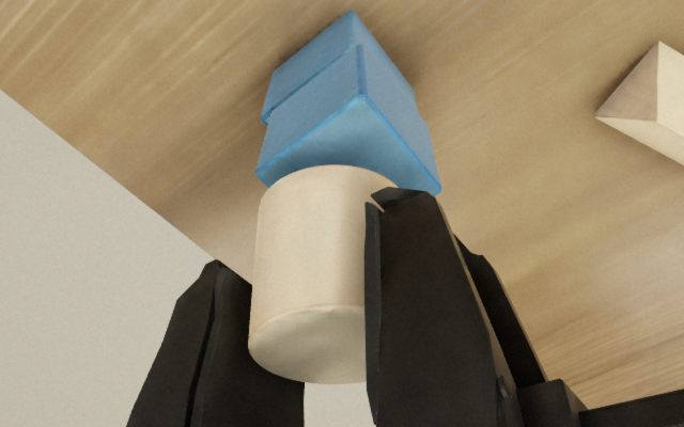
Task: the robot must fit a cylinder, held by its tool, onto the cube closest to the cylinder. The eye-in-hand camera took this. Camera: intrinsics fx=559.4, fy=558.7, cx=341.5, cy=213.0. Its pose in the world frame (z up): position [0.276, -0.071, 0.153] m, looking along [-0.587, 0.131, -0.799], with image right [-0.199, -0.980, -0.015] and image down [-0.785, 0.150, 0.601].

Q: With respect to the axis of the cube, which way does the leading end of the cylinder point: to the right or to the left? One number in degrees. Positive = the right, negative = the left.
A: -3
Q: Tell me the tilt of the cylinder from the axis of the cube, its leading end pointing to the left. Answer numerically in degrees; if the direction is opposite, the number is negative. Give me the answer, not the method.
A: 3
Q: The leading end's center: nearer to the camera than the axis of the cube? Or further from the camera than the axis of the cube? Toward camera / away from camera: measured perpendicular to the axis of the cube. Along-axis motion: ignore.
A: further
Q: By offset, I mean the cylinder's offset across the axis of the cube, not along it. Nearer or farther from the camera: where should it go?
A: nearer
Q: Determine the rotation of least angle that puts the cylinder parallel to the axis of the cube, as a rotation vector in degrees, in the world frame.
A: [1, 14, 0]
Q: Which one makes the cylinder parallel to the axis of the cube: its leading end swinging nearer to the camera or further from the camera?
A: further
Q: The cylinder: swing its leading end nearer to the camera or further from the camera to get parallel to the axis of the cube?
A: further
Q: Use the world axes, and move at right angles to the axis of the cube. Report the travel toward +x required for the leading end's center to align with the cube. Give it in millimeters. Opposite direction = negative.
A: 1.7
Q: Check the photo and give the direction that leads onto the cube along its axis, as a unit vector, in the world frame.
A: [0.00, 0.00, -1.00]
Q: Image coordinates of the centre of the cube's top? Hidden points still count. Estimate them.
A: x=349, y=182
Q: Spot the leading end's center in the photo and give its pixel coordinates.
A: x=333, y=214
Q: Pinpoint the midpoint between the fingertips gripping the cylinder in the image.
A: x=333, y=256
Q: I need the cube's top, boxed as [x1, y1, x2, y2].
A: [250, 92, 446, 256]
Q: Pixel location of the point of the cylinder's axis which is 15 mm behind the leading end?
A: x=335, y=279
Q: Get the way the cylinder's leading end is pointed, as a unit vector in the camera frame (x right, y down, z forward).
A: [-0.03, -0.78, 0.63]
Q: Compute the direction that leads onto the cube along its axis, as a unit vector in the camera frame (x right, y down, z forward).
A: [0.02, -0.60, 0.80]
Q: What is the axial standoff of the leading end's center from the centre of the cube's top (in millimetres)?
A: 7.7
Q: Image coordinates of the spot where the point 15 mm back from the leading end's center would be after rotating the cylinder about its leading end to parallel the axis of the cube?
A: x=331, y=265
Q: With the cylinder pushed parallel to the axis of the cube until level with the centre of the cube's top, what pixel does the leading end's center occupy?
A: x=334, y=192
